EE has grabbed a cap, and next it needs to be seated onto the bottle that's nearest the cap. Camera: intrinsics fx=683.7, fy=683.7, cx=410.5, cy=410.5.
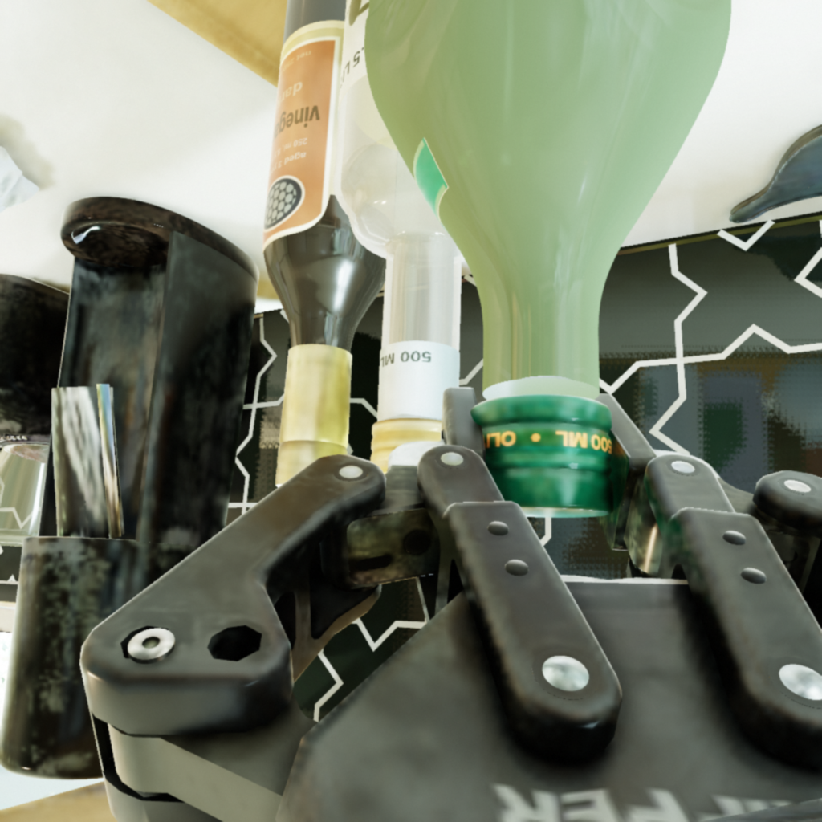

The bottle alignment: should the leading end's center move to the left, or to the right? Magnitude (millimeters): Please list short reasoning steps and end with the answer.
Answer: Leading end at (539, 408), bottle at (540, 394)
Gap along the axis ≈ 2.3 mm
Pushed straight on, it lands at (539, 399)
Its miss has a component of 1.0 px to the left
Scale that way ≈ 4.58 px/mm
Offset = 1.0 / 4.58 = 0.2 mm
Final answer: Right, 0.2 mm
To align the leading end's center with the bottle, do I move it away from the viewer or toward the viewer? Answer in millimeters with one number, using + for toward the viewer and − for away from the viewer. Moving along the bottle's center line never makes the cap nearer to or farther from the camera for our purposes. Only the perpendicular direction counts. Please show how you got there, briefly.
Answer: Leading end at (539, 408), bottle at (540, 394)
Gap along the axis ≈ 2.3 mm
Pushed straight on, it lands at (539, 399)
Its miss has a component of 4.5 px away from the viewer
Scale that way ≈ 1.17 px/mm
Offset = 4.5 / 1.17 = 3.8 mm
Final answer: 3.8
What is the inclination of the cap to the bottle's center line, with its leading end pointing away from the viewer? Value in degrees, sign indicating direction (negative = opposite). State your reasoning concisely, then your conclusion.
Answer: If it were straight, the cap would be seen about 76° from end-on
It's seen about 78° from end-on
Its tail end leans 78 - 76 = 2° away from the viewer, so its leading end points toward the viewer
Final answer: -2
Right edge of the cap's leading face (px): (611, 408)
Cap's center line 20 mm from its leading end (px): (539, 498)
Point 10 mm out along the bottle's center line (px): (540, 439)
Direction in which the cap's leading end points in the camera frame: [0.04, -0.98, 0.21]
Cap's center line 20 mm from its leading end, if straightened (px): (539, 498)
